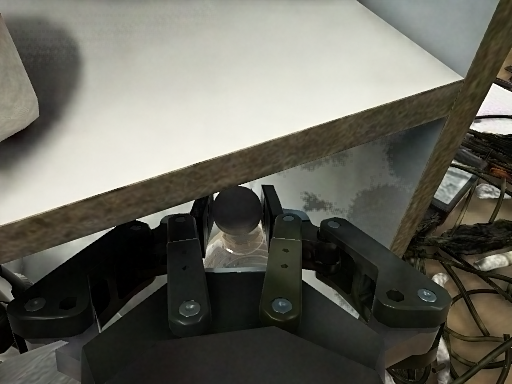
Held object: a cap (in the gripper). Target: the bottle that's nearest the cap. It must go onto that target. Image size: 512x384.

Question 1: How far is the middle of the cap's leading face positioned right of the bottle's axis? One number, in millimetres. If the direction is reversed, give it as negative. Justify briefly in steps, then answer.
Bottom at (237, 213), bottle at (240, 227)
Gap along the axis ≈ 9.6 mm
Pushed straight on, it lands at (239, 223)
Its miss has a component of 1.0 px left
Scale that way ≈ 1.77 px/mm
Offset = 1.0 / 1.77 = 0.6 mm
Answer: -0.6
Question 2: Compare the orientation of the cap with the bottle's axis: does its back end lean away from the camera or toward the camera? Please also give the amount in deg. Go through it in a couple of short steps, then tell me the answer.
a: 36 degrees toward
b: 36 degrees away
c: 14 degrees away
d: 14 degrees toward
If it were straight, the cap would be seen about 36° from end-on
It's seen about 22° from end-on
Its back end leans 36 - 22 = 14° toward the camera, so its bottom points away from the camera
Answer: d
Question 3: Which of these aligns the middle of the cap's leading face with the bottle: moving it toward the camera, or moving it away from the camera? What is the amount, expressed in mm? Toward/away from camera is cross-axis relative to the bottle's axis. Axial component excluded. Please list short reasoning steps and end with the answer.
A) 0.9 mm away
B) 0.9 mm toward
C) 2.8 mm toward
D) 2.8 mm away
Bottom at (237, 213), bottle at (240, 227)
Gap along the axis ≈ 9.6 mm
Pushed straight on, it lands at (239, 223)
Its miss has a component of 4.1 px away from the camera
Scale that way ≈ 1.46 px/mm
Offset = 4.1 / 1.46 = 2.8 mm
Answer: C
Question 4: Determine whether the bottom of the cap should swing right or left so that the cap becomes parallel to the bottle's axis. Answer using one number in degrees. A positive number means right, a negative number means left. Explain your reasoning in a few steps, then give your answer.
Bottom at (237, 213)
10 mm back along its center line: (236, 206)
If it were straight, that would be at (235, 202)
The difference has a component of 0.9 px right
At about 1.91 px/mm, that's 0.9 / 1.91 = 0.5 mm
Its back end leans asin(0.5 / 10) = 3° that way, so its bottom points left
Answer: 3
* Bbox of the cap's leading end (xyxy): [213, 191, 261, 236]
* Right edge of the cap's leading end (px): (261, 209)
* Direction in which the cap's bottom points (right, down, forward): [-0.03, 0.43, 0.90]
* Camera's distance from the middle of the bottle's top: 20.2 cm
